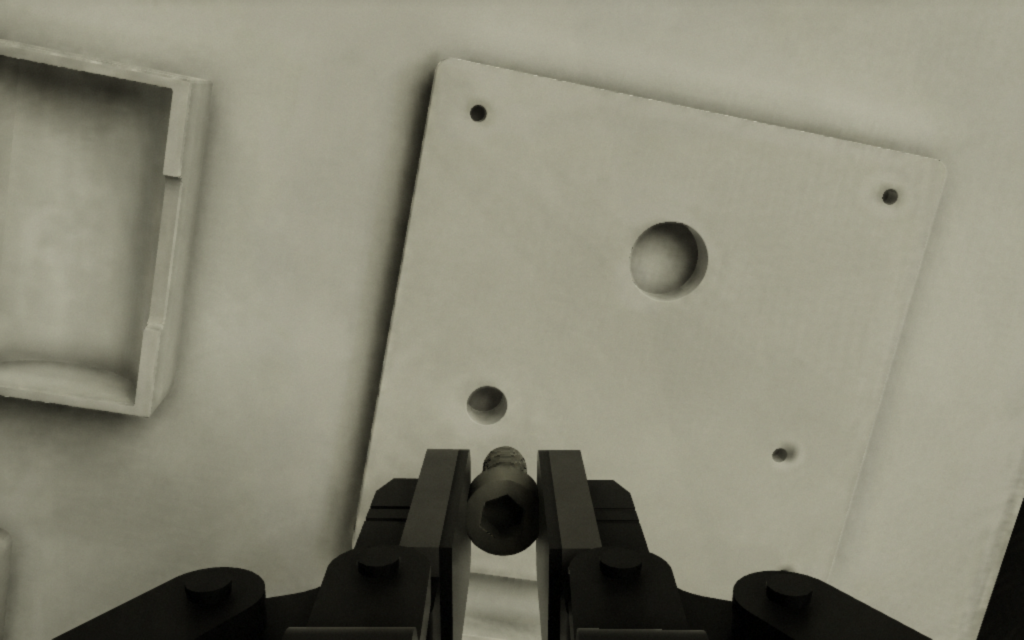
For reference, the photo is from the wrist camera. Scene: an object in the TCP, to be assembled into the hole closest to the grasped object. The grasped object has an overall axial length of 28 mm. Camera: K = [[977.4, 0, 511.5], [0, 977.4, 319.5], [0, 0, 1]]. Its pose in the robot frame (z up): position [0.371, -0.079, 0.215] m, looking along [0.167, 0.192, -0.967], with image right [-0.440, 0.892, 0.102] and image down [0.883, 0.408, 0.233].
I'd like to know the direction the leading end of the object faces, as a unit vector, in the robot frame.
[0.05, 0.14, -0.99]
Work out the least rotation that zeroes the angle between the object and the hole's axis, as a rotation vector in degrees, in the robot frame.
[-8, 3, 0]
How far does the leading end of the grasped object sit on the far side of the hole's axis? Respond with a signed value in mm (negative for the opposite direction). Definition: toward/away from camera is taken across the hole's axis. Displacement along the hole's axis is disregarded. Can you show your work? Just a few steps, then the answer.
Leading end at [504, 467], hole at [486, 405]
Gap along the axis ≈ 34.3 mm
Pushed straight in, it lands at [489, 407]
Its miss has a component of 2.1 px farther from the camera
Scale that way ≈ 4.39 px/mm
Offset = 2.1 / 4.39 = 0.5 mm
=> 0.5
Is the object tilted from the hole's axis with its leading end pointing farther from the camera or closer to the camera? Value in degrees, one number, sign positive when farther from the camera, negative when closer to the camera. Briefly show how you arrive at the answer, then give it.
If it were straight, the object would be seen about 23° from end-on
It's seen about 16° from end-on
Its tail end leans 23 - 16 = 7° closer to the camera, so its leading end points farther from the camera
=> 7
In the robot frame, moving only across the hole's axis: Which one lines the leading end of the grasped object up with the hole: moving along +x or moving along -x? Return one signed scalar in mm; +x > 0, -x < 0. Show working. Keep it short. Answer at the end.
Move right ≈ -0.6 mm, along [-0.63, 0.78, 0.00]
Move farther from the camera ≈ -0.5 mm, along [0.78, 0.63, 0.00]
x: -0.6 × -0.63 + -0.5 × 0.78 = 0.0 mm
=> 0.0
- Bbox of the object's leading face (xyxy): [483, 446, 526, 488]
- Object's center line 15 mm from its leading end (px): [504, 492]
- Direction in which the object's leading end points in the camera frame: [0.00, -0.13, 0.99]
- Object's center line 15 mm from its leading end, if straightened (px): [513, 501]
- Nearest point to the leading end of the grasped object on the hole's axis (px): [501, 465]
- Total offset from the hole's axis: 0.7 mm
